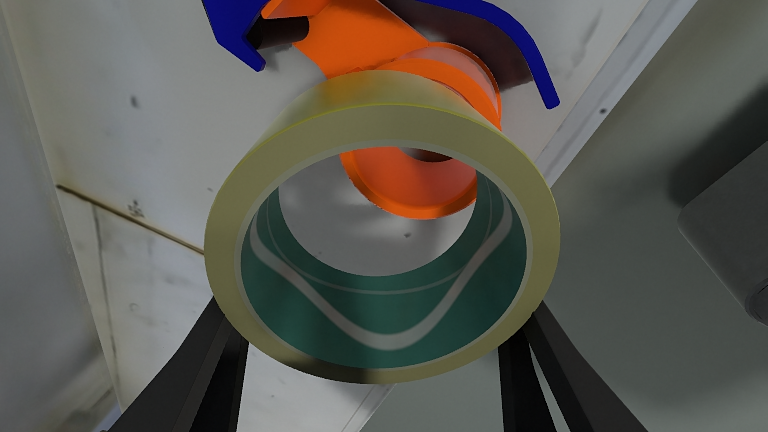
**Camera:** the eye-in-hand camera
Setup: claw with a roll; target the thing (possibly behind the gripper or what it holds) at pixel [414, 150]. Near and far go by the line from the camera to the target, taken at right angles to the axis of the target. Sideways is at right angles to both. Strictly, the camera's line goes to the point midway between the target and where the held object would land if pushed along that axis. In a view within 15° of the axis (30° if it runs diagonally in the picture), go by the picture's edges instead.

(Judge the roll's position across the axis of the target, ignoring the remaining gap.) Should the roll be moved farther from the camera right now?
No
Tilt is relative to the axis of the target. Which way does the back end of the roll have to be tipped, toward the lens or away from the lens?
Away from the lens
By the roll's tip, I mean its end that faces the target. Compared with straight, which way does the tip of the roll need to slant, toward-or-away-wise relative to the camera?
Toward the camera
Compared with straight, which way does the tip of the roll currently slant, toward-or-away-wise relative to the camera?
Away from the camera
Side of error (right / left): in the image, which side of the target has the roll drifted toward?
Left
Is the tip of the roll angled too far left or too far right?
Too far left
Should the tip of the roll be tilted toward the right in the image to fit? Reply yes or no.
yes
